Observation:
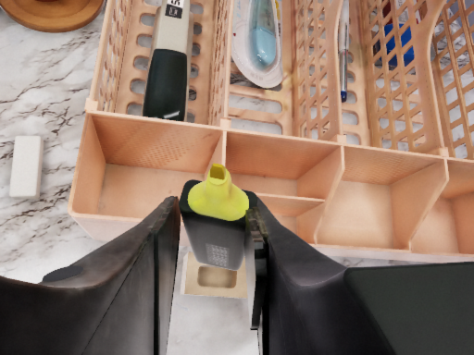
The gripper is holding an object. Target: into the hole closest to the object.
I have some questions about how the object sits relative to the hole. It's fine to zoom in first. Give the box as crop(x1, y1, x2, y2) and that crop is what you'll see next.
crop(140, 150, 320, 330)
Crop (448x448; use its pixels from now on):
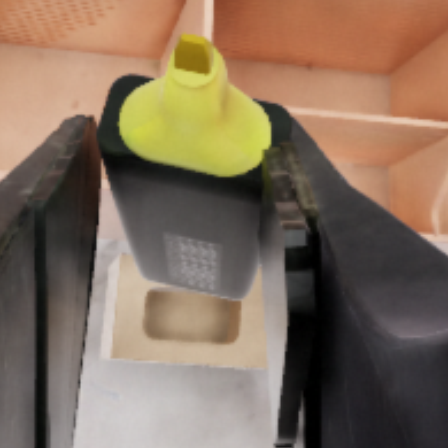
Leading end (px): (198, 265)
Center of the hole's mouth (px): (192, 315)
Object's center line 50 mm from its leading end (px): (196, 184)
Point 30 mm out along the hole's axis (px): (214, 309)
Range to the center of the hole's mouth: 26.0 cm
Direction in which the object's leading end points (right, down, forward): [-0.04, 0.47, 0.88]
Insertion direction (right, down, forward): [-0.23, 0.30, 0.93]

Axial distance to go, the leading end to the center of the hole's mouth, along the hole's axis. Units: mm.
Hard to tell when looking along the axis: probably 38 to 65 mm. A side view would settle it.
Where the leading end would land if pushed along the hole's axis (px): (158, 287)

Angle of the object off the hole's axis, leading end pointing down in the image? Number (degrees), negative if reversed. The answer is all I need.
10

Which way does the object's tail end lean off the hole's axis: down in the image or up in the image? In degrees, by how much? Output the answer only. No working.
Up, 10°

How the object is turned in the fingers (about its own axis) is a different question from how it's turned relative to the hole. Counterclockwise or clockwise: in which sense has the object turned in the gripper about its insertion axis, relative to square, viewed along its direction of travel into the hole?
Clockwise

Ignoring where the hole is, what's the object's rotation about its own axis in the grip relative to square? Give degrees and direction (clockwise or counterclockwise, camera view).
13° clockwise

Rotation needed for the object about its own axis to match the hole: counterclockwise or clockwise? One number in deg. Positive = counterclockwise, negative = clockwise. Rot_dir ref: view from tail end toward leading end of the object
10

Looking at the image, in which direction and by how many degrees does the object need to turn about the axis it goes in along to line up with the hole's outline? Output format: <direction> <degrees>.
counterclockwise 10

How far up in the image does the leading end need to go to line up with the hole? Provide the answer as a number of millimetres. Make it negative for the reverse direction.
-7.5

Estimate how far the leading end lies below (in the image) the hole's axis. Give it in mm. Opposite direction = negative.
-7.5

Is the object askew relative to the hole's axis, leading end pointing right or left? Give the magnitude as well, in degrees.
Right, 11°
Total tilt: 15°
